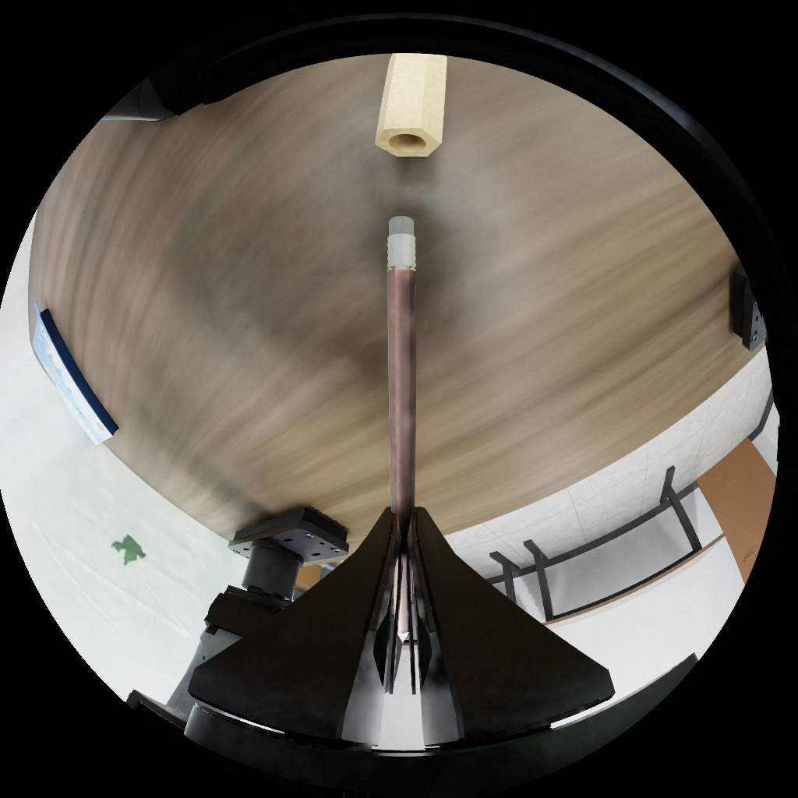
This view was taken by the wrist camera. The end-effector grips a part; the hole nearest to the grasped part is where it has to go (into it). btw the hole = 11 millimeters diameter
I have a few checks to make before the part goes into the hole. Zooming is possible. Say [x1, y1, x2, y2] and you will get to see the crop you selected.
[290, 90, 530, 330]
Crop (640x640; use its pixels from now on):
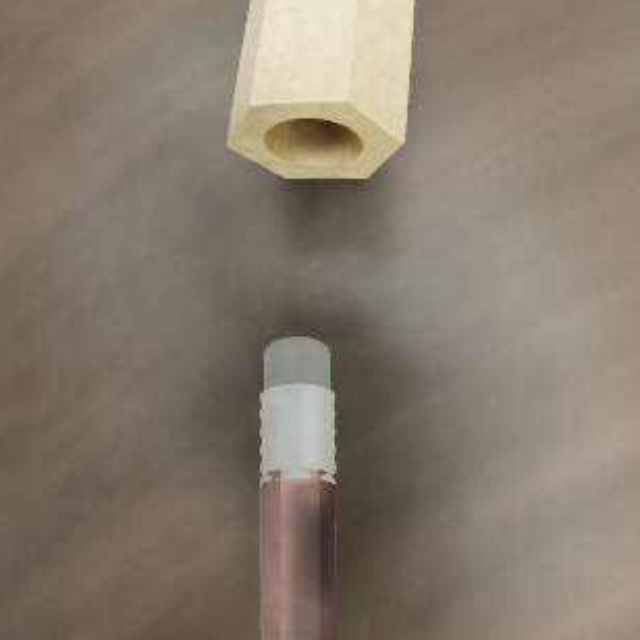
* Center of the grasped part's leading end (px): (296, 345)
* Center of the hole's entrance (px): (313, 143)
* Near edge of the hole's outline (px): (316, 118)
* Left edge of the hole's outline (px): (263, 139)
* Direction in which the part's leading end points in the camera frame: [-0.01, -0.97, -0.23]
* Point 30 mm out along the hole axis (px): (288, 371)
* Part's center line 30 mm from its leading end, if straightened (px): (271, 618)
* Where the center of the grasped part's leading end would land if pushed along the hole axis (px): (318, 143)

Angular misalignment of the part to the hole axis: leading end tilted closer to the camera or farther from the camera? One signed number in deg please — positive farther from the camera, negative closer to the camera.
+5

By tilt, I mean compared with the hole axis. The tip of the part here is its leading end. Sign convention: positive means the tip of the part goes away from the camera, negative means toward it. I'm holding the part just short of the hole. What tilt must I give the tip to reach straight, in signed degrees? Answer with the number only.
-5

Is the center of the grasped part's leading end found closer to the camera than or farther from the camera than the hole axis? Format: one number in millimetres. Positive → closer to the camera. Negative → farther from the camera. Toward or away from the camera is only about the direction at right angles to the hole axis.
+0.1

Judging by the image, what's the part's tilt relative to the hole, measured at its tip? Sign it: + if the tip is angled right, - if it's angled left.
-5°

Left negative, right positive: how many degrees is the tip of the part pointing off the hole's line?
-5°
